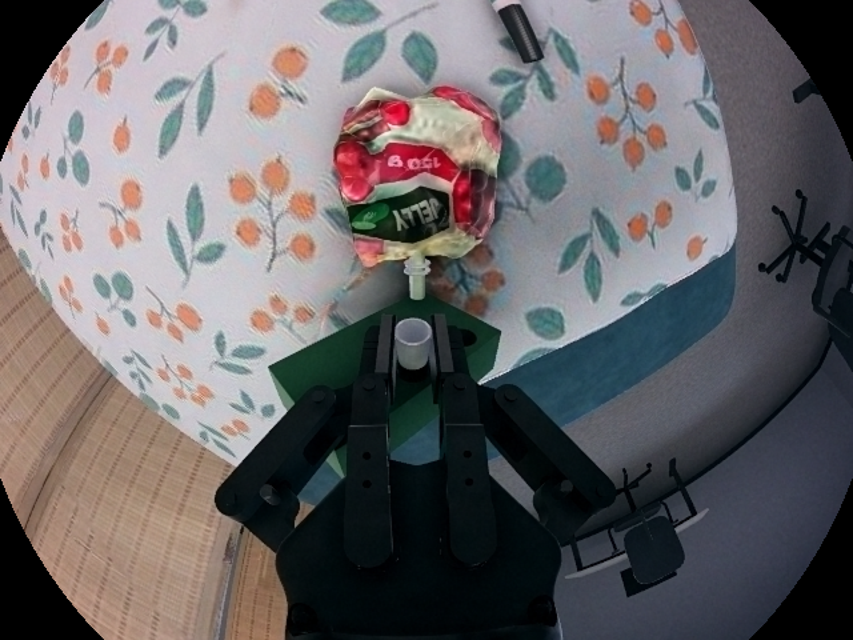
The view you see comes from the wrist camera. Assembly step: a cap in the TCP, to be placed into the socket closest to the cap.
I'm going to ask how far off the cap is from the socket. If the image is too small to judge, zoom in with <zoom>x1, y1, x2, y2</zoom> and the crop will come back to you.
<zoom>330, 300, 470, 440</zoom>
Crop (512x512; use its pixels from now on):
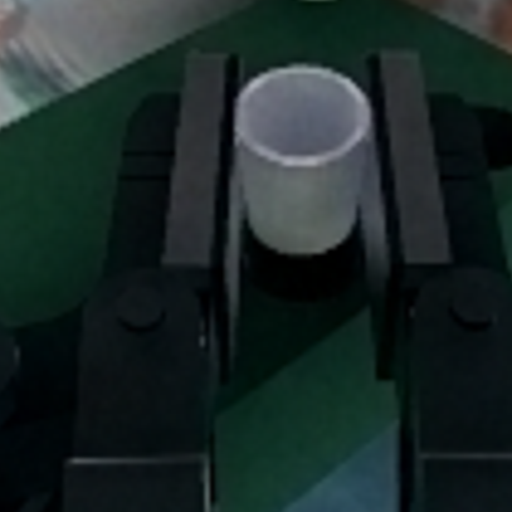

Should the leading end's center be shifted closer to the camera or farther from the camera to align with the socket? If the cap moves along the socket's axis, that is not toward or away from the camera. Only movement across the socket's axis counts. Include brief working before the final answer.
Leading end at [301, 217], socket at [302, 258]
Gap along the axis ≈ 9.5 mm
Pushed straight in, it lands at [301, 268]
Its miss has a component of 10.2 px closer to the camera
Scale that way ≈ 5.0 px/mm
Offset = 10.2 / 5.0 = 2.0 mm
So: farther

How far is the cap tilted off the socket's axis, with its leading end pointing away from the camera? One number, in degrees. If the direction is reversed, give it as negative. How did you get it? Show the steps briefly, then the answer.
If it were straight, the cap would be seen about 48° from end-on
It's seen about 38° from end-on
Its tail end leans 48 - 38 = 10° closer to the camera, so its leading end points farther from the camera
So: 10

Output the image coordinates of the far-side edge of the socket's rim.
[303, 219]

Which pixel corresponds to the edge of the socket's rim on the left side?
[245, 257]

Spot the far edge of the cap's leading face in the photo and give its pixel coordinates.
[302, 175]

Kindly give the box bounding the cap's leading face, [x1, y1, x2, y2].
[247, 175, 356, 261]

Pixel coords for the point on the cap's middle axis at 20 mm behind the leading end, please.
[301, 113]

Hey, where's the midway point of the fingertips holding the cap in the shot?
[302, 141]

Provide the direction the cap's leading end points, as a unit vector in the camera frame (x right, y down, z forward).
[-0.03, 0.71, 0.70]

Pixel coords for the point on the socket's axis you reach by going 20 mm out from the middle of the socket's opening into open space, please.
[303, 145]

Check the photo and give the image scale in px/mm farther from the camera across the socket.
5.0

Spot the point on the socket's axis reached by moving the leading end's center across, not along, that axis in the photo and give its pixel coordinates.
[303, 206]

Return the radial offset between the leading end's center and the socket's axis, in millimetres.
2.0 mm
